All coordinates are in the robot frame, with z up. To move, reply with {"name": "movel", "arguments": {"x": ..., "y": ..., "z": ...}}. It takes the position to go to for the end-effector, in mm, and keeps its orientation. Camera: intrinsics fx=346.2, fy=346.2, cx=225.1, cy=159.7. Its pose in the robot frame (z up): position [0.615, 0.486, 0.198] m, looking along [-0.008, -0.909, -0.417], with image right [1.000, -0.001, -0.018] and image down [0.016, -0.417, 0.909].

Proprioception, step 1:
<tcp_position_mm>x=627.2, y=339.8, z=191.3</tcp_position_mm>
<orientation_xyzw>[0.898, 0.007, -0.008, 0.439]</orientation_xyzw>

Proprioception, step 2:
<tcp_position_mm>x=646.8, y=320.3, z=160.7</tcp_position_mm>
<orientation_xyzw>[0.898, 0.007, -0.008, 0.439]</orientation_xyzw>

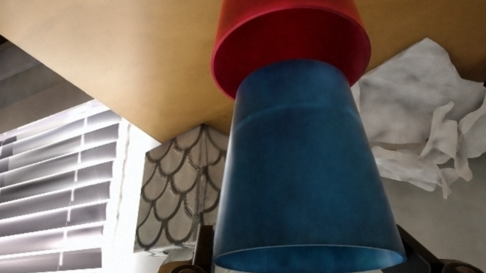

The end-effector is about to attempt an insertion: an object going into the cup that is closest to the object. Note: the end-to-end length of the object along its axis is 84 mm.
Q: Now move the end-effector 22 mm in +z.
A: {"name": "movel", "arguments": {"x": 646.8, "y": 320.3, "z": 182.7}}
